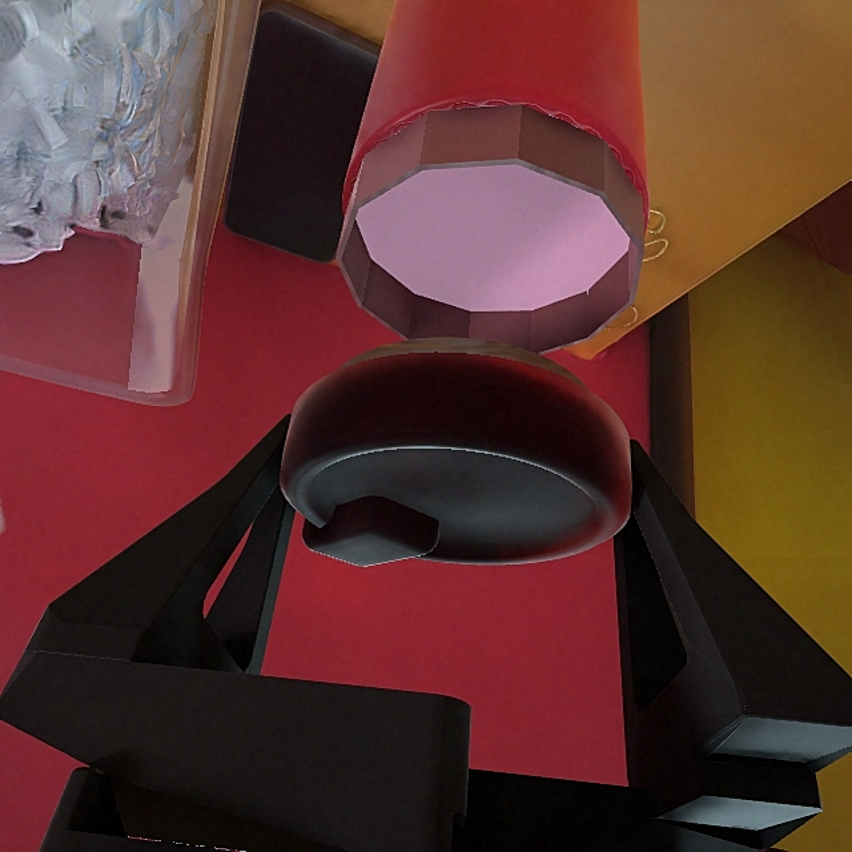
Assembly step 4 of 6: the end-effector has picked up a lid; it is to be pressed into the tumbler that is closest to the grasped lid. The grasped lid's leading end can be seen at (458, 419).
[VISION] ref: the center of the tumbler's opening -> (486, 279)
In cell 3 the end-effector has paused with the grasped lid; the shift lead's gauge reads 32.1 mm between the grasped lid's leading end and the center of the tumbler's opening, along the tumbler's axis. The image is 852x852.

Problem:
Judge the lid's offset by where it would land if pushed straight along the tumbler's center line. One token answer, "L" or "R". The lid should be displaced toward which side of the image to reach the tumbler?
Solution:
R

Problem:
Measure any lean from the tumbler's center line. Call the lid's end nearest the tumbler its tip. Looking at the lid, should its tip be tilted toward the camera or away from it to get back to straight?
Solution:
toward

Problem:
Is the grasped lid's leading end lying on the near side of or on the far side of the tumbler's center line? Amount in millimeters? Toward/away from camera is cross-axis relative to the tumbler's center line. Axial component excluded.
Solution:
18.0 mm to the far side

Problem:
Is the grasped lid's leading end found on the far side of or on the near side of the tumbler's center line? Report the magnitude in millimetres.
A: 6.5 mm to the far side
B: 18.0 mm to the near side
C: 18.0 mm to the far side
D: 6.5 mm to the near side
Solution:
C

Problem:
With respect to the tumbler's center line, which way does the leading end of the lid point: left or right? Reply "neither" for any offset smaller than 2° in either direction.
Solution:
neither

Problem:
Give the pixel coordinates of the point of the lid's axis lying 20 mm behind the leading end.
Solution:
(451, 490)

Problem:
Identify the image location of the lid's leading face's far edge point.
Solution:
(454, 475)

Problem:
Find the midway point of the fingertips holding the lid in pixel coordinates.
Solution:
(457, 441)

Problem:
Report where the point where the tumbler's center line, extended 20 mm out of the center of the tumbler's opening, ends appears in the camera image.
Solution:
(480, 345)

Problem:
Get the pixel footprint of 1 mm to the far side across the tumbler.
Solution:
2.5

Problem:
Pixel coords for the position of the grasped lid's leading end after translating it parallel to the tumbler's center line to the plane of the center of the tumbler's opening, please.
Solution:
(468, 318)
